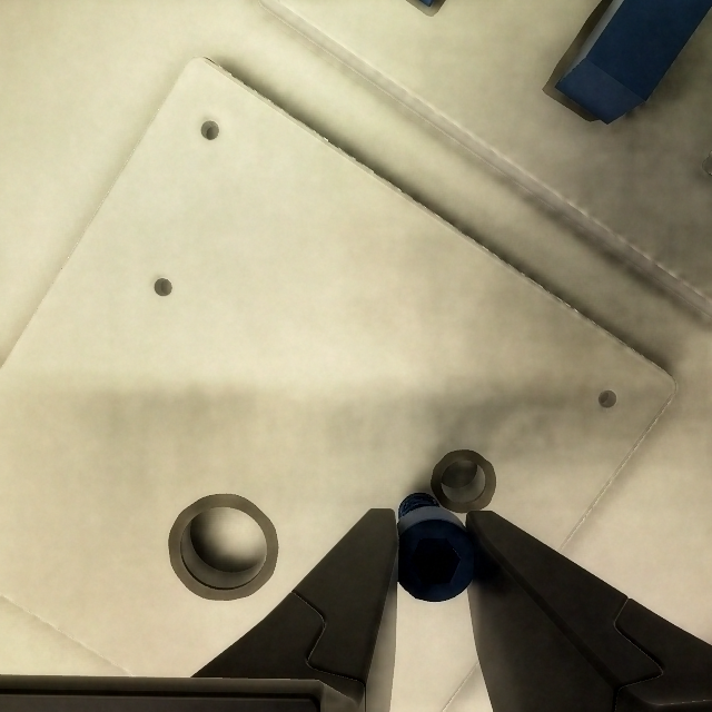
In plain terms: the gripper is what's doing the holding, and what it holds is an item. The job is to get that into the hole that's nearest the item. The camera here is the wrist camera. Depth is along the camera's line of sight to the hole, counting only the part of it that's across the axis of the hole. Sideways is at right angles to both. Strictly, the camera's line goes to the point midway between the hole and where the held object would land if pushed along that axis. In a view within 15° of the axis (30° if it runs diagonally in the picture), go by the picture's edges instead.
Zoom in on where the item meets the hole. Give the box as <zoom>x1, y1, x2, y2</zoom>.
<zoom>290, 430, 530, 670</zoom>
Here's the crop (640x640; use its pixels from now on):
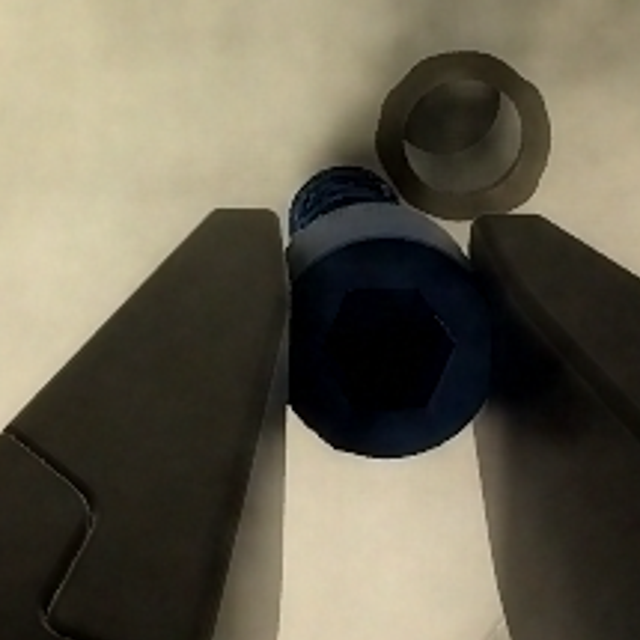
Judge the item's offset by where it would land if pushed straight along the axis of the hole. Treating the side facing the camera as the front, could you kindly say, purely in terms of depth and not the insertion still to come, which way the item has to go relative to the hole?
Toward the front
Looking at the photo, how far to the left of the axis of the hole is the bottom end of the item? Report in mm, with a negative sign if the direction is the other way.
10.2
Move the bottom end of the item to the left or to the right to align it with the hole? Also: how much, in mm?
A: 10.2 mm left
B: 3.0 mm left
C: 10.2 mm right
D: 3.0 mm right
C
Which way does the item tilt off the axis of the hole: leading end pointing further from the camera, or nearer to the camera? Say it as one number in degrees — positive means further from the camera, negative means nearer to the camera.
5
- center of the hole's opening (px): [463, 138]
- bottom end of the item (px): [344, 220]
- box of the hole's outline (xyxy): [403, 79, 523, 196]
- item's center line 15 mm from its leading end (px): [364, 280]
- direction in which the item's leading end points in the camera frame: [0.01, -0.02, 1.00]
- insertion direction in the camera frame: [0.00, -0.12, 0.99]
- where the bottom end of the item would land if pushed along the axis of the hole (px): [341, 209]
